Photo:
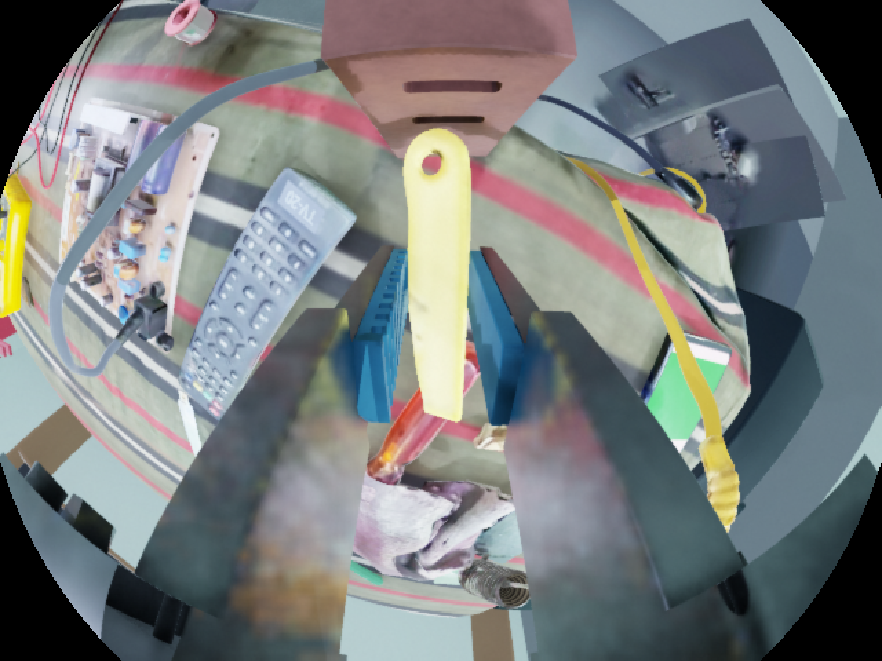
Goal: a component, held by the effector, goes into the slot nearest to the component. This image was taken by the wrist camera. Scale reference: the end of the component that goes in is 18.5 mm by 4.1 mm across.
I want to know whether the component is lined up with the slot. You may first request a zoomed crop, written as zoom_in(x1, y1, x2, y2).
zoom_in(290, 50, 620, 380)
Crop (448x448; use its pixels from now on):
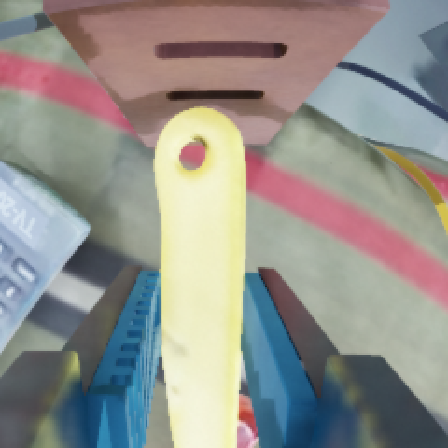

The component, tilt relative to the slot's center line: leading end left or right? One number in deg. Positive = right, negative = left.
1

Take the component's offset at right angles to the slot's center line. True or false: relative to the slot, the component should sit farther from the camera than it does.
True

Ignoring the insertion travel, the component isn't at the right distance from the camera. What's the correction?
Move it farther from the camera.

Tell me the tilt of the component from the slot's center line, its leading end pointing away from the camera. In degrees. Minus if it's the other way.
-1

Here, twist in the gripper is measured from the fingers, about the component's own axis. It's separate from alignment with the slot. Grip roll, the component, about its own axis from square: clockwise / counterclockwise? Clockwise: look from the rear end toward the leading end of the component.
Counterclockwise

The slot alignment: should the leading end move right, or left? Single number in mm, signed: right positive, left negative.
3.6

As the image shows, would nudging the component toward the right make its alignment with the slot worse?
No

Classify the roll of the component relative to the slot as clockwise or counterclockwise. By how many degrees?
Counterclockwise, 22°

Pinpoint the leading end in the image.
[198, 108]

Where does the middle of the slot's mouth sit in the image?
[215, 94]

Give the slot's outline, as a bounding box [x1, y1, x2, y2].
[166, 90, 265, 100]

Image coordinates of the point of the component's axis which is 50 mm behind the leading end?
[202, 347]

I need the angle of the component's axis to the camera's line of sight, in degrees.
75°

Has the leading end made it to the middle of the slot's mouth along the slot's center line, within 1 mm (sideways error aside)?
No

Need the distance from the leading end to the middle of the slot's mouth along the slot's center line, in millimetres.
5.5 mm

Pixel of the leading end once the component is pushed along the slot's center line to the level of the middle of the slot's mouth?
[197, 84]

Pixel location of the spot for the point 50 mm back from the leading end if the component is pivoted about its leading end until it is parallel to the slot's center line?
[205, 347]
